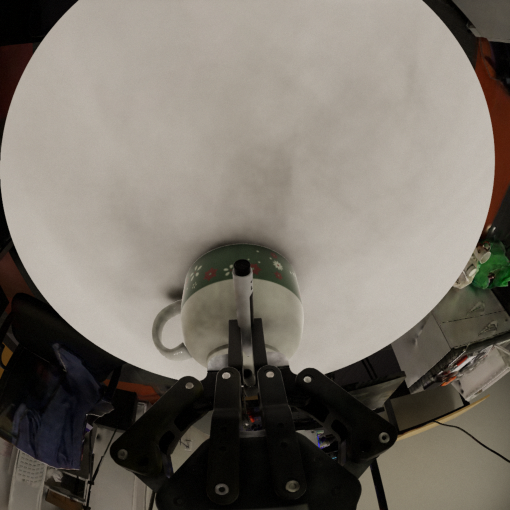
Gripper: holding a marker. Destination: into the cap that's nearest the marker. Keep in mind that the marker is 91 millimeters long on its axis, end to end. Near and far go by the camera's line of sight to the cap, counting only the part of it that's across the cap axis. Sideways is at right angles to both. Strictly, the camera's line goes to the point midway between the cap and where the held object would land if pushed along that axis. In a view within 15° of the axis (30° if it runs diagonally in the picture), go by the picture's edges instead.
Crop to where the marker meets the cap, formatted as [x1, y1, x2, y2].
[200, 320, 300, 420]
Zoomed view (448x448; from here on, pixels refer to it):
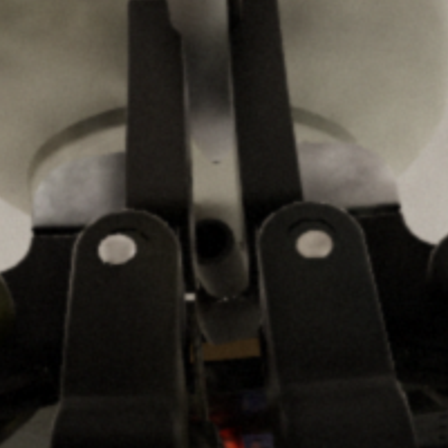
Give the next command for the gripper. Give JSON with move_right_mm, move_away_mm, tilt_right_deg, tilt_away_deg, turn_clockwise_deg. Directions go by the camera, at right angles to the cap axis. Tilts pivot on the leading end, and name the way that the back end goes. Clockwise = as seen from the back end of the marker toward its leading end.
{"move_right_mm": -7.3, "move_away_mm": 4.2, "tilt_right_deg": -9, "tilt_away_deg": 4, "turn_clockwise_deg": 0}
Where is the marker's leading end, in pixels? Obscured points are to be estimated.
[216, 162]
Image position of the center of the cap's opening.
[208, 241]
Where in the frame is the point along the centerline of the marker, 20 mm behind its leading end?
[211, 101]
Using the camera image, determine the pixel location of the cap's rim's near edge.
[215, 256]
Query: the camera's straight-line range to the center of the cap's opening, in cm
22.6 cm
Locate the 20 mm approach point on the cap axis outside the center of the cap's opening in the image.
[184, 196]
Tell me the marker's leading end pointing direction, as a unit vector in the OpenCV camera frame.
[0.01, 0.77, 0.63]
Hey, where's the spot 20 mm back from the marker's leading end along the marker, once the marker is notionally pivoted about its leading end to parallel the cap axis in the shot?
[189, 101]
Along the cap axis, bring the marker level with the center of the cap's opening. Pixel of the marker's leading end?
[251, 242]
